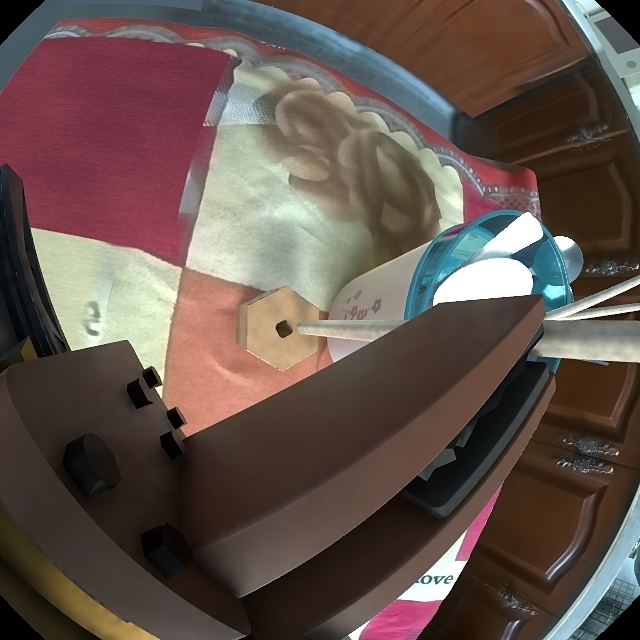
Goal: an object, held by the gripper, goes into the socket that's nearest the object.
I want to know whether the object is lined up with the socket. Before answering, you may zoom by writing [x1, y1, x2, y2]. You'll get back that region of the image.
[250, 280, 350, 380]
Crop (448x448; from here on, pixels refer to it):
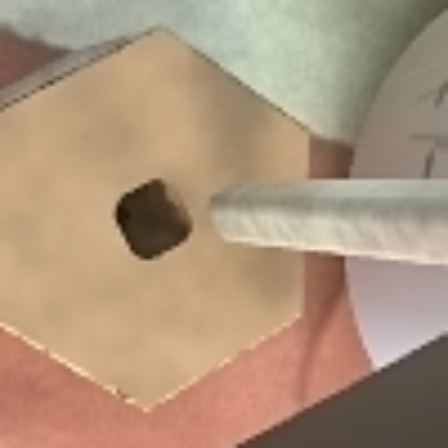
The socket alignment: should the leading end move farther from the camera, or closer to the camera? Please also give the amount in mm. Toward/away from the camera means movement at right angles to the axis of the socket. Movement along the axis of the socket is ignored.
Closer, 9 mm
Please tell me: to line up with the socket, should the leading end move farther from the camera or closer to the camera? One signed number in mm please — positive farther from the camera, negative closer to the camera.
-9
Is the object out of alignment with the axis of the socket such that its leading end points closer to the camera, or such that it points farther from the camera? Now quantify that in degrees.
Farther, 1.0°
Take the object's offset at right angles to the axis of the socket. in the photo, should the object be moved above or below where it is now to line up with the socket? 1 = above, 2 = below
2
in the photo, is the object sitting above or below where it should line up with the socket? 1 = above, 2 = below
1
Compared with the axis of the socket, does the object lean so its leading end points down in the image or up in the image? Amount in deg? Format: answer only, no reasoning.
Down, 1.2°
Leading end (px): (234, 210)
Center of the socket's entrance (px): (153, 219)
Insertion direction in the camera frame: [-0.42, -0.02, 0.91]
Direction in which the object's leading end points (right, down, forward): [-0.40, 0.00, 0.92]
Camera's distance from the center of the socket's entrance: 17.1 cm
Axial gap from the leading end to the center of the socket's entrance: 7 mm
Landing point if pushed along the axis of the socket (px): (216, 208)
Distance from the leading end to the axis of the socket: 9 mm
